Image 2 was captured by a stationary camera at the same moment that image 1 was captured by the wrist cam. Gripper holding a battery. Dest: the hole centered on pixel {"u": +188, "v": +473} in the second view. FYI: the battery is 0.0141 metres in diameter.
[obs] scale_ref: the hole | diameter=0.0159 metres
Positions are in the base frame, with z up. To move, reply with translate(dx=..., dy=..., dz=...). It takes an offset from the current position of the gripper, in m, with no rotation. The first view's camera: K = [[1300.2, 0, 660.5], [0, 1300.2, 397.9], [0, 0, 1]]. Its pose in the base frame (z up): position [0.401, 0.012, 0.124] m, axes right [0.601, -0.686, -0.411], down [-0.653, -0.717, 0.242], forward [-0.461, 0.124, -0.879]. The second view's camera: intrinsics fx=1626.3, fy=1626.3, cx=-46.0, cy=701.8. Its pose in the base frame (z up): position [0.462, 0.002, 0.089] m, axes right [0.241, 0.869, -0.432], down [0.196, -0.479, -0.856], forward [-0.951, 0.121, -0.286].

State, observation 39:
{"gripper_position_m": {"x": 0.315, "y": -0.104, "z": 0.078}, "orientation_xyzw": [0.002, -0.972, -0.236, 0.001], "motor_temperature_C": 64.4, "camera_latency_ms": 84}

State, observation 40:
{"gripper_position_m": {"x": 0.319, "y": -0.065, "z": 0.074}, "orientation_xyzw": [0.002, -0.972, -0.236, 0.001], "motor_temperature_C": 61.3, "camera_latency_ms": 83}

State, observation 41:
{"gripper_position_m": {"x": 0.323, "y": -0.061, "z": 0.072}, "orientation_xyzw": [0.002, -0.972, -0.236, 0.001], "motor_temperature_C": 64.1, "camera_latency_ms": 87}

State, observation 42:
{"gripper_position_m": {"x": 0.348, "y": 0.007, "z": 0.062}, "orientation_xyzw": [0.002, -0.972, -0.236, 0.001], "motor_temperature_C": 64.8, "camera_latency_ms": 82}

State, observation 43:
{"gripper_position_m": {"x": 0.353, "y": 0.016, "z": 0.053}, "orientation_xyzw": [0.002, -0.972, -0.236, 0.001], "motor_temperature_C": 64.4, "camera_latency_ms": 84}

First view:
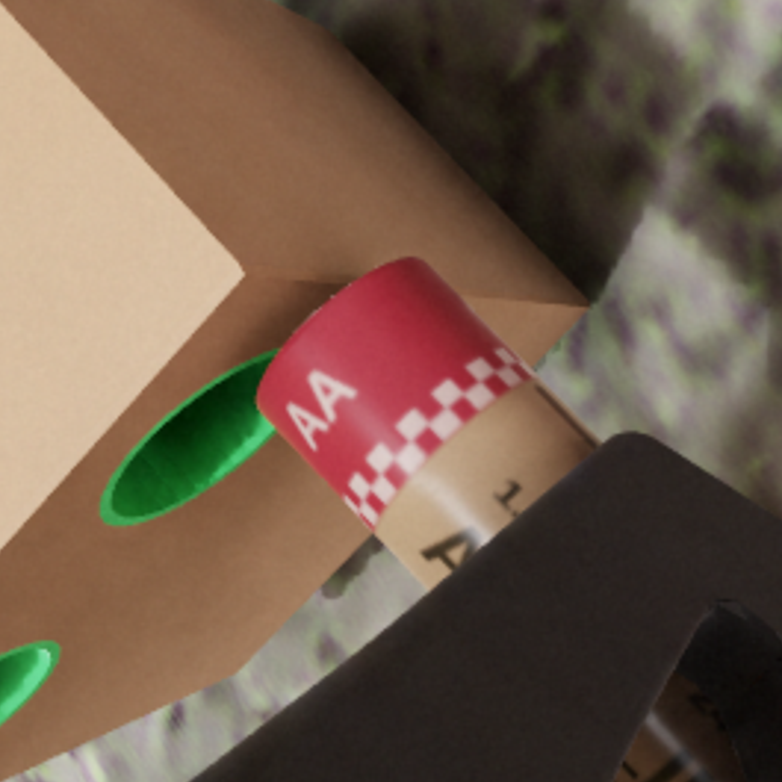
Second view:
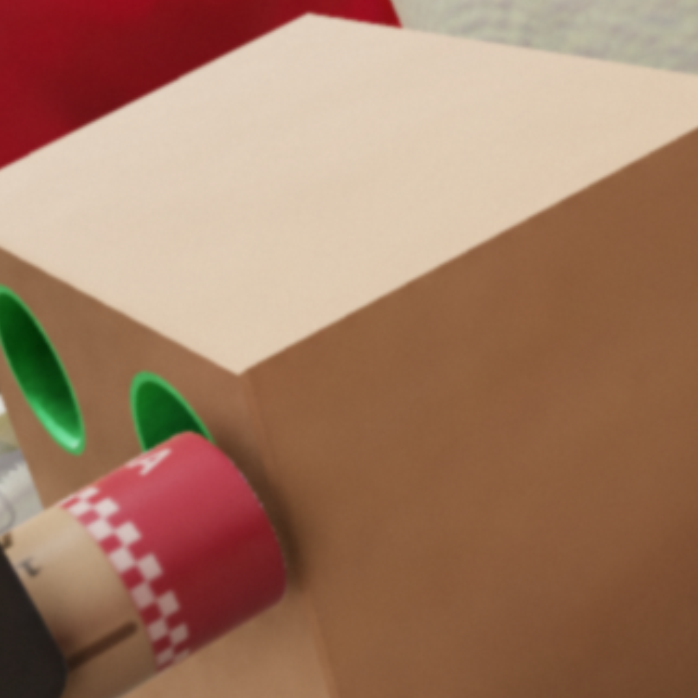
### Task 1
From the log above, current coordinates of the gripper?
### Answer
{"x": 0.353, "y": 0.016, "z": 0.053}
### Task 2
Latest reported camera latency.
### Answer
84 ms
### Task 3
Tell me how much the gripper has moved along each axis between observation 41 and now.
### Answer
{"x": 0.030, "y": 0.077, "z": -0.019}
